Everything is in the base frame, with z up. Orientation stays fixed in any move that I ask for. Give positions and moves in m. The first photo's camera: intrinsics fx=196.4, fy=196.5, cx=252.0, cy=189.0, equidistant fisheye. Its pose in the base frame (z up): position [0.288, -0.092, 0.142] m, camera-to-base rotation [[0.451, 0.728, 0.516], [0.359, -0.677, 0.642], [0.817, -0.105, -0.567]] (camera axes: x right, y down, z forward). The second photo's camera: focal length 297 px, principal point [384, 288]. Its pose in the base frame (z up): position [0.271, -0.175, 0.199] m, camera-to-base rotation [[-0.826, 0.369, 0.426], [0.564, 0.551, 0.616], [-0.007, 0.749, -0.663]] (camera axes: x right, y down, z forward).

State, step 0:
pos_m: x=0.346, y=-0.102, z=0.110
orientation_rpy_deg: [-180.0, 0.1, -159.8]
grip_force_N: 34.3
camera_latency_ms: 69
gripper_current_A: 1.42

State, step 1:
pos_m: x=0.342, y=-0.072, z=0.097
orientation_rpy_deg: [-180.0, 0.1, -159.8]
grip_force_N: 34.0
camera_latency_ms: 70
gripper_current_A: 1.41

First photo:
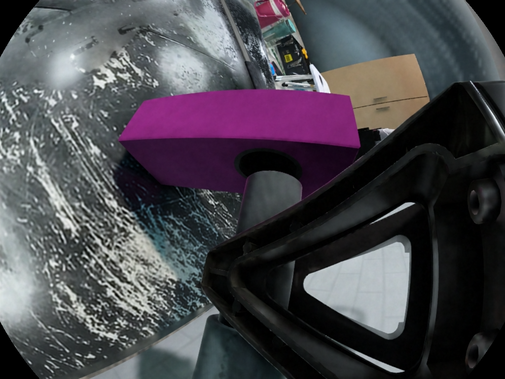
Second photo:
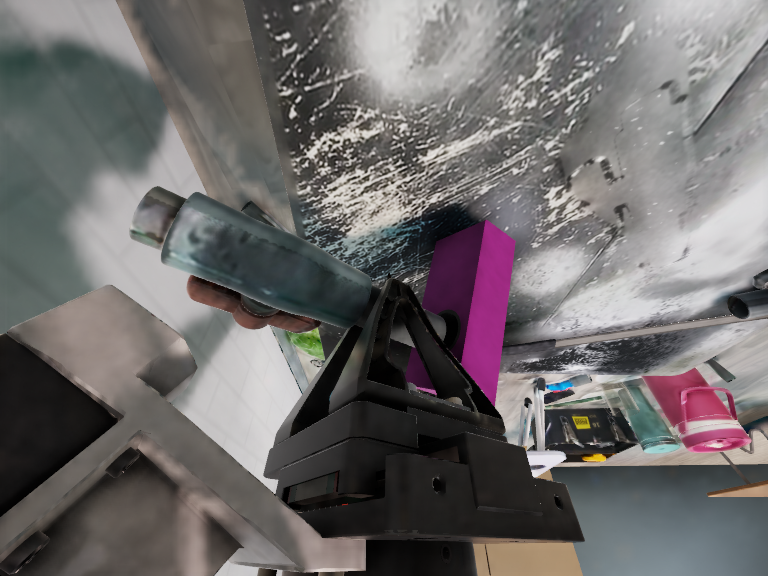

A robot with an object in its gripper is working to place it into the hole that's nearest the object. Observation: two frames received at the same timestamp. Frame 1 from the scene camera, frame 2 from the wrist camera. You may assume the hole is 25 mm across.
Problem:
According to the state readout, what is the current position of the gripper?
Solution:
x=0.342, y=-0.072, z=0.097

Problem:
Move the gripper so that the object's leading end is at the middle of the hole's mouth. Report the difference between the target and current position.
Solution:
x=-0.003, y=0.007, z=-0.004

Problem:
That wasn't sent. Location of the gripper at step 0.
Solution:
x=0.346, y=-0.102, z=0.110
